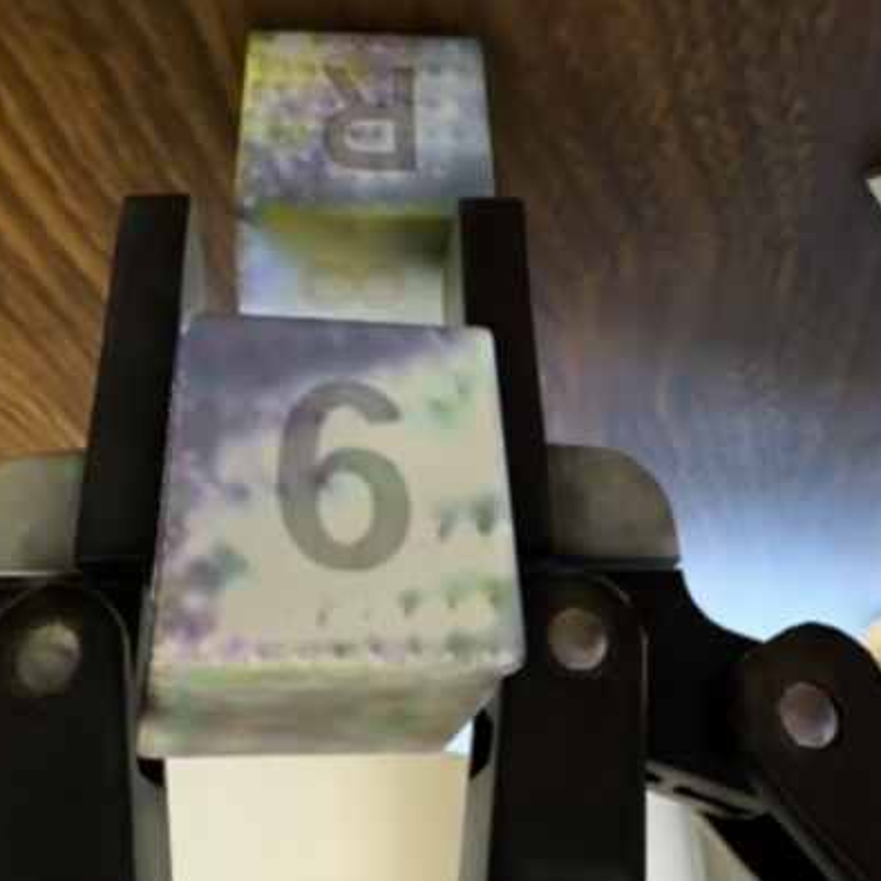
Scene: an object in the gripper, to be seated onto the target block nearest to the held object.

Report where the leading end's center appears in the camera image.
[318, 388]

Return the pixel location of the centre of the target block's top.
[360, 286]

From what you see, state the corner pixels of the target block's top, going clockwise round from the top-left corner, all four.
[231, 212], [499, 217], [469, 348], [239, 348]

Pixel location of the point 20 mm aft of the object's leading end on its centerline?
[317, 588]

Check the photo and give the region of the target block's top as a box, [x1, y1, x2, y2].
[231, 212, 499, 348]

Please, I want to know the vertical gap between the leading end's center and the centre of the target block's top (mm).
18.9

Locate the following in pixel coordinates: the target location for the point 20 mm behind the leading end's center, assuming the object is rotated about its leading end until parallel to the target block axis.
[314, 588]

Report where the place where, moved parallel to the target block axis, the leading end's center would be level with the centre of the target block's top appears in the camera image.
[321, 236]

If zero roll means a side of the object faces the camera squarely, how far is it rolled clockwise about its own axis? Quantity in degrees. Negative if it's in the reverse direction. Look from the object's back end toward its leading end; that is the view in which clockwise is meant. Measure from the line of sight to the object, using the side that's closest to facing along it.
8.5

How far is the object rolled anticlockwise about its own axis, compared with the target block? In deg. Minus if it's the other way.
-7.7

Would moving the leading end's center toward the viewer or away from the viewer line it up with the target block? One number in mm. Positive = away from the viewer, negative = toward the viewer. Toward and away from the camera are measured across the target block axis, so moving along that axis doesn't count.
10.5

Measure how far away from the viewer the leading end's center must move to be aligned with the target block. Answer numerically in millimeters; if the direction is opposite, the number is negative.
10.5

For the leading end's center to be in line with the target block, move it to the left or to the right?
Right

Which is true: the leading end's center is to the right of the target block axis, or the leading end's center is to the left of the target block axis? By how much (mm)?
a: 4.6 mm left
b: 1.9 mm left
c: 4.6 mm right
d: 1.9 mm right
a

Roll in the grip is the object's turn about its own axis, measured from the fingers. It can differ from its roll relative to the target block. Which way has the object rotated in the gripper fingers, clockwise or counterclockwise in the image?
Clockwise

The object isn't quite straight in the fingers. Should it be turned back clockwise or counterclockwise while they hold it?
It should be turned back counterclockwise, 8.7 degrees.

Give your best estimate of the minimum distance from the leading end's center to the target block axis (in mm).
11.5
